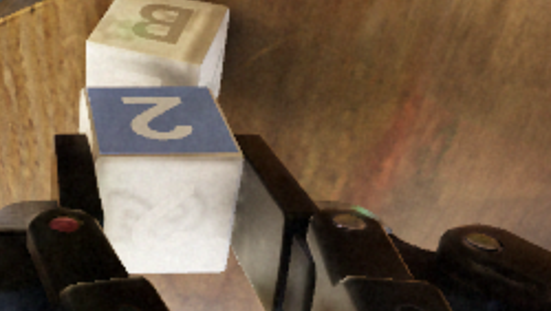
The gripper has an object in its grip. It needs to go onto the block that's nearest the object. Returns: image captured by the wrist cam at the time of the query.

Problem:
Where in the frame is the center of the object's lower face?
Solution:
[140, 140]
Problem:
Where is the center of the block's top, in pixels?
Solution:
[139, 101]
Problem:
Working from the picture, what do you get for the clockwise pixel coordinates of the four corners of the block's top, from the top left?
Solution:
[84, 40], [202, 65], [191, 160], [84, 132]
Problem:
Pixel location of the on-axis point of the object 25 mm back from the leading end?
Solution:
[159, 204]
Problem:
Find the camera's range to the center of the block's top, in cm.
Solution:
20.1 cm
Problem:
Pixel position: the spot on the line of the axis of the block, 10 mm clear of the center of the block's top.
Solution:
[126, 125]
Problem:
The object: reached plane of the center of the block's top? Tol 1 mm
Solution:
no
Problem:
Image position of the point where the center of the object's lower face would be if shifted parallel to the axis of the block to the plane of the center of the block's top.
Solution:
[160, 102]
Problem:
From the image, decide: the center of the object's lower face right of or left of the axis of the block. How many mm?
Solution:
right, 5 mm
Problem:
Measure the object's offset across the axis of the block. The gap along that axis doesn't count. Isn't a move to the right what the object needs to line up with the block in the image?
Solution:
No
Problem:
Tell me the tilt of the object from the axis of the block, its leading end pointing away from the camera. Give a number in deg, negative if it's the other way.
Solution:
18
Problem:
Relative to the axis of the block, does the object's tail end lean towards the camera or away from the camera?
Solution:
towards
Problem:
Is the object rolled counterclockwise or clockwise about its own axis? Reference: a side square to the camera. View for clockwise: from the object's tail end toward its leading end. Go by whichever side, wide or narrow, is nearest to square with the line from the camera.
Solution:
clockwise
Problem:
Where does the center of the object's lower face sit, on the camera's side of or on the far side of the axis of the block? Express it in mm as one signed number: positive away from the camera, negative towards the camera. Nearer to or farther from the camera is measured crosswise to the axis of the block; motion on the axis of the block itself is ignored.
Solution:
-3
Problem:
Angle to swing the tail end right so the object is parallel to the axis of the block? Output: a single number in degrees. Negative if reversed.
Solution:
-22
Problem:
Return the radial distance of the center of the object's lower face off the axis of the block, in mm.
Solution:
6 mm
